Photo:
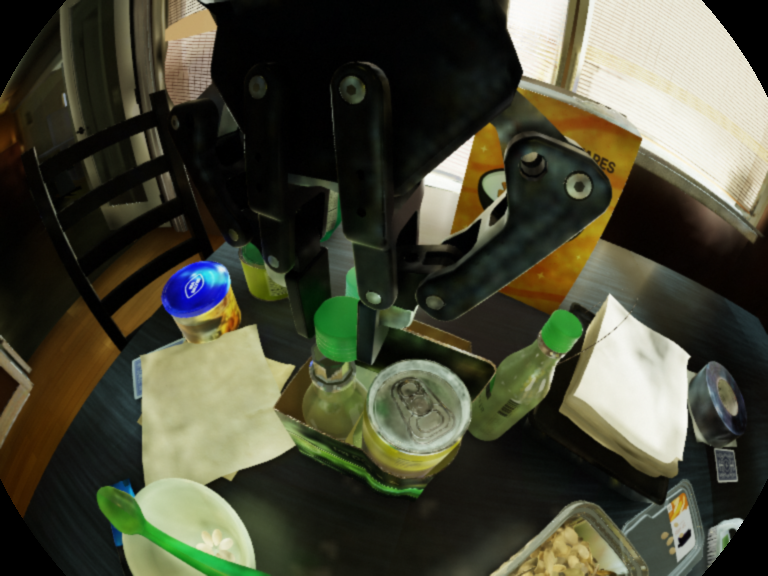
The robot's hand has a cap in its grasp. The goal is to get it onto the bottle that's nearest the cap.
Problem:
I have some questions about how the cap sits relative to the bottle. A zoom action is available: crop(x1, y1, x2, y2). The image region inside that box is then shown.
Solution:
crop(280, 290, 390, 400)
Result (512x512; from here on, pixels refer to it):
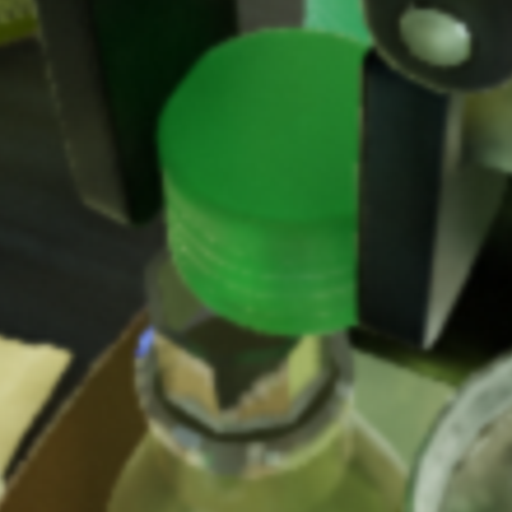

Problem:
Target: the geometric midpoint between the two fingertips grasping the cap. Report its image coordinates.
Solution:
(291, 208)

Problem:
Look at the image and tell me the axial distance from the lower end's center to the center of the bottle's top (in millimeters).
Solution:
9.7 mm

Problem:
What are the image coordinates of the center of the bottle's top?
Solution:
(236, 286)

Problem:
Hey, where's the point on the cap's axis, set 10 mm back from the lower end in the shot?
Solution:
(296, 175)

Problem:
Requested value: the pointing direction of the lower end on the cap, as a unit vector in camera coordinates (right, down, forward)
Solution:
[-0.08, 0.73, 0.68]

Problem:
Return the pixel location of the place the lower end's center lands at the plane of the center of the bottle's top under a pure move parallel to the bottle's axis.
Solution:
(301, 290)

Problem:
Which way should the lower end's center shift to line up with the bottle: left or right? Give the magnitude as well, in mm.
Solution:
Left, 6.9 mm

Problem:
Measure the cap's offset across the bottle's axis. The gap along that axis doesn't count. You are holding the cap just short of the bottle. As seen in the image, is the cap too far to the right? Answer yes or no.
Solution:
Yes

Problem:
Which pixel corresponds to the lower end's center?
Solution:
(299, 237)

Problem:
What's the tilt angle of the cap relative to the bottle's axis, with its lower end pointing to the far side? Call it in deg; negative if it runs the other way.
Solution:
0
